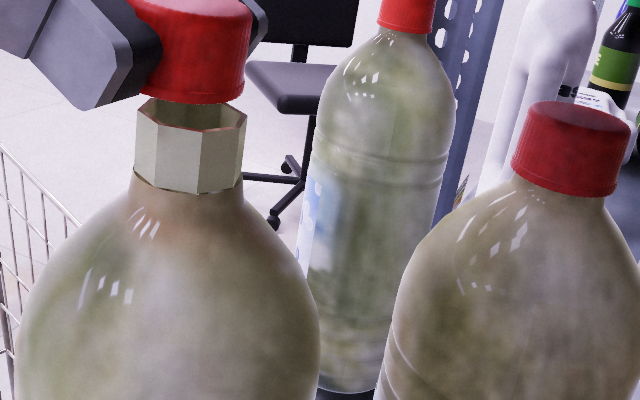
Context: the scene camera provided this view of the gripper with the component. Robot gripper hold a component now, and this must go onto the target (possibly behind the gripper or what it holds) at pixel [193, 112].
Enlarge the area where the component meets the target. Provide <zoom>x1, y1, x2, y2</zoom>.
<zoom>90, 0, 330, 240</zoom>
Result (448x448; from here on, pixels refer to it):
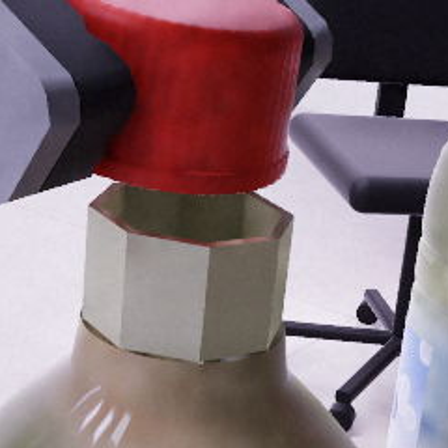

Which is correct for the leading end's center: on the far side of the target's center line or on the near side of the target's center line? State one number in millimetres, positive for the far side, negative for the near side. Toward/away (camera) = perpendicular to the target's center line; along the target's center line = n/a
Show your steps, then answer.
Leading end at (163, 146), target at (193, 210)
Gap along the axis ≈ 6.1 mm
Pushed straight on, it lands at (160, 193)
Its miss has a component of 13.4 px to the far side
Scale that way ≈ 2.55 px/mm
Offset = 13.4 / 2.55 = 5.3 mm
So: 5.3

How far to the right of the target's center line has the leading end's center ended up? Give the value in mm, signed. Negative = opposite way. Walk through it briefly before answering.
Leading end at (163, 146), target at (193, 210)
Gap along the axis ≈ 6.1 mm
Pushed straight on, it lands at (160, 193)
Its miss has a component of 34.0 px left
Scale that way ≈ 8.13 px/mm
Offset = 34.0 / 8.13 = 4.2 mm
So: -4.2

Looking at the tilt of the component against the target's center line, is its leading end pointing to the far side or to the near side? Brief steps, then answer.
Leading end at (163, 146)
10 mm back along its center line: (174, 69)
If it were straight, that would be at (169, 67)
The difference has a component of 1.0 px to the near side
At about 1.9 px/mm, that's 1.0 / 1.9 = 0.5 mm
Its back end leans asin(0.5 / 10) = 3° that way, so its leading end points to the far side
So: Far side

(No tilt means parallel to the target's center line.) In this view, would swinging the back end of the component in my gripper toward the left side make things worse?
No
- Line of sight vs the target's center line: 71°
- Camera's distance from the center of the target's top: 17.0 cm
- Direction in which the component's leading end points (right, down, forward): [-0.22, 0.87, 0.45]
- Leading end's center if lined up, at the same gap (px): (197, 162)
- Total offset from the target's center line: 6.7 mm
